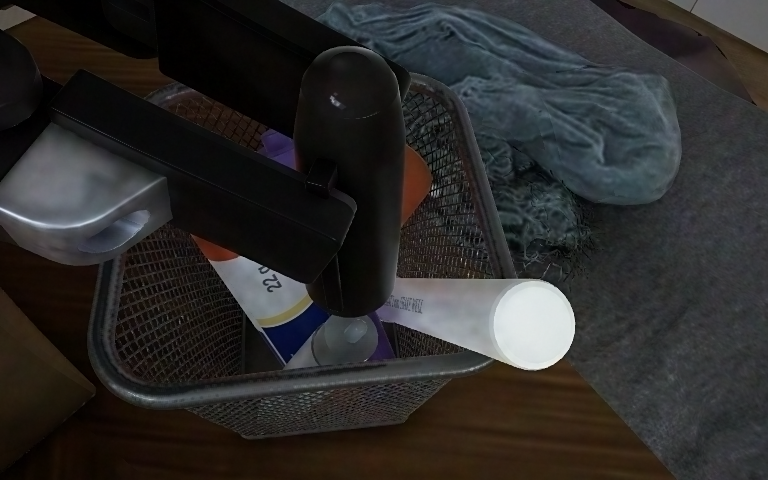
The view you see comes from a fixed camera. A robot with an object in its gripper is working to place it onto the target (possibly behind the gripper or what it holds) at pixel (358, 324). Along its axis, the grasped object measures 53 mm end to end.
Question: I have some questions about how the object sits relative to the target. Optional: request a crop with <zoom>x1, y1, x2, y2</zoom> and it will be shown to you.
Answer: <zoom>250, 170, 440, 360</zoom>
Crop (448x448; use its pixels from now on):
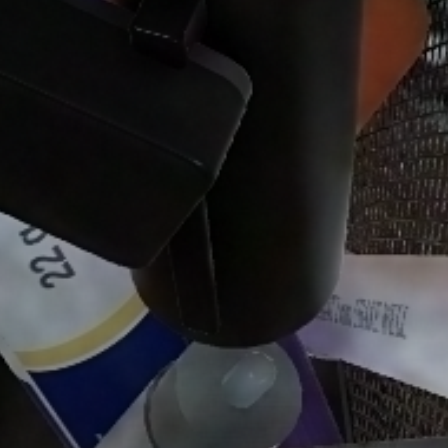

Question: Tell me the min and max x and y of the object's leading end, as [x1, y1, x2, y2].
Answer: [129, 162, 342, 349]

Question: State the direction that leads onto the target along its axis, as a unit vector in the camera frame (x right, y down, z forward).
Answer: [-0.05, 0.56, 0.83]

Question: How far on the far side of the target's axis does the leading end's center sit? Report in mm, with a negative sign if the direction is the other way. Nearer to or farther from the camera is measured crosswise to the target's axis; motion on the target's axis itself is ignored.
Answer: 0

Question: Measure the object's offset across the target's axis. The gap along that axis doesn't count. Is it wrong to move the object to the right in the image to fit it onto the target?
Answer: No

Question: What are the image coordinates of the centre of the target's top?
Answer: (256, 365)

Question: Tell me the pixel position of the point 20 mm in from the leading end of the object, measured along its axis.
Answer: (235, 120)

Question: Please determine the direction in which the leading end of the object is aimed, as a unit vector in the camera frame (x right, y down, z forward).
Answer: [-0.05, 0.54, 0.84]

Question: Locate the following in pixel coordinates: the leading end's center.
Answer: (236, 251)

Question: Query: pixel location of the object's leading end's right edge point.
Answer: (343, 252)

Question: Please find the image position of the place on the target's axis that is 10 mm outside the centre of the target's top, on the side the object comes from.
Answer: (257, 320)

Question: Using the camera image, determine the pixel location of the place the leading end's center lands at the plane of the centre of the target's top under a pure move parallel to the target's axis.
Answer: (236, 361)

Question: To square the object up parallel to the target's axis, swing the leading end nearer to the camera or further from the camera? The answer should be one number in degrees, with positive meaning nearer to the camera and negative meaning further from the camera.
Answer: +1.4

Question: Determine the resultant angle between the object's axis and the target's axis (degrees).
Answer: 1.4°
